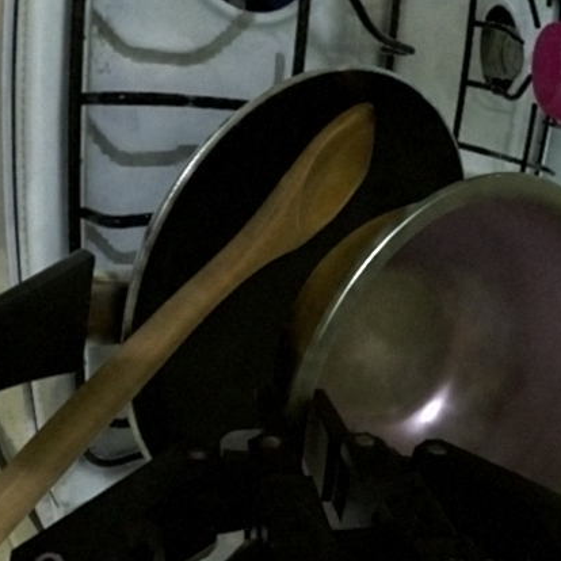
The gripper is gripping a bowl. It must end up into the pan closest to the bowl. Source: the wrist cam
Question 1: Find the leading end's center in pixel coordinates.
[385, 346]
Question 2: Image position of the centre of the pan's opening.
[342, 312]
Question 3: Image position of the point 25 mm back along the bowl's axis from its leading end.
[411, 362]
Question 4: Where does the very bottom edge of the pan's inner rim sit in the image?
[233, 501]
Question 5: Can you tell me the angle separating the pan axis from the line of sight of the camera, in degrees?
55
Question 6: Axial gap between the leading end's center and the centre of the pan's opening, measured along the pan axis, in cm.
3.46 cm
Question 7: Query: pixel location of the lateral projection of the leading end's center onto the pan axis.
[390, 339]
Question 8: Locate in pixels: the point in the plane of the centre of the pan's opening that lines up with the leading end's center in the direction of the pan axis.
[338, 319]
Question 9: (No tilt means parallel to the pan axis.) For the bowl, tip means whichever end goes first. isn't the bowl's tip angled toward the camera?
no
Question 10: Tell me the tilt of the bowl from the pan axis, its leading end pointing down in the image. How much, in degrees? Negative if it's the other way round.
0
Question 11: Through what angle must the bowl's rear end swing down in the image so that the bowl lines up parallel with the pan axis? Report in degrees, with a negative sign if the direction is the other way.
0
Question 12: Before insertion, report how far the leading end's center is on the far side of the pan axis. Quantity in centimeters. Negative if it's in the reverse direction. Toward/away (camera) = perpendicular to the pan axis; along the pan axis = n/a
-0.04
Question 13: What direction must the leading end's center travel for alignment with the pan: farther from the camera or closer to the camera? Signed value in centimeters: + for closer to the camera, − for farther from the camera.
-0.04
